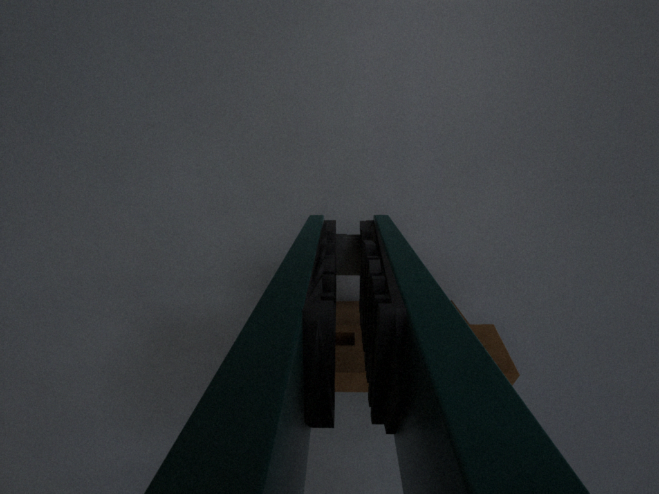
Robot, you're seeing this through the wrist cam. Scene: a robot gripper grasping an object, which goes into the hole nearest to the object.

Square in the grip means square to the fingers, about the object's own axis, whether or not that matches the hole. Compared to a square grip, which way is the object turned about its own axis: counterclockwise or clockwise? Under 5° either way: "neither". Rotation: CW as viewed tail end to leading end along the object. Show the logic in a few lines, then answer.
Across its leading end, its midline runs from [332, 271] to [360, 271]
Square in the fingers, that would run from [332, 271] to [360, 271]
So it's rolled about 0°
Answer: neither
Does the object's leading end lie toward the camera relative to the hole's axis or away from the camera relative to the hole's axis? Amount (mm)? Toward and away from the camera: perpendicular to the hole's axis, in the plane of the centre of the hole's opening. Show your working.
Leading end at [346, 271], hole at [341, 338]
Gap along the axis ≈ 32.7 mm
Pushed straight in, it lands at [348, 333]
Its miss has a component of 4.7 px away from the camera
Scale that way ≈ 2.27 px/mm
Offset = 4.7 / 2.27 = 2.1 mm
Answer: Away, 2.1 mm
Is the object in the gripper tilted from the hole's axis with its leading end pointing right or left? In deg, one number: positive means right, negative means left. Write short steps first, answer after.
Leading end at [346, 271]
10 mm back along its center line: [346, 242]
If it were straight, that would be at [345, 246]
The difference has a component of 1.2 px right
At about 3.4 px/mm, that's 1.2 / 3.4 = 0.4 mm
Its tail end leans asin(0.4 / 10) = 2° that way, so its leading end points left
Answer: -2
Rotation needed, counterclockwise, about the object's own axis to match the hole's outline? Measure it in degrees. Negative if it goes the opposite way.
+1
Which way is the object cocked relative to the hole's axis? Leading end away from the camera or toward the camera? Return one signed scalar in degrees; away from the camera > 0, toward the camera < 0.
-13
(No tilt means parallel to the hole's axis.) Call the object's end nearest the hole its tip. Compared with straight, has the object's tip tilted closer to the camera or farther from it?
Closer to the camera.
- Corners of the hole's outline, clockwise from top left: [329, 332], [354, 332], [355, 345], [328, 345]
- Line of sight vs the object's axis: 60°
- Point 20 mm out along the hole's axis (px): [340, 303]
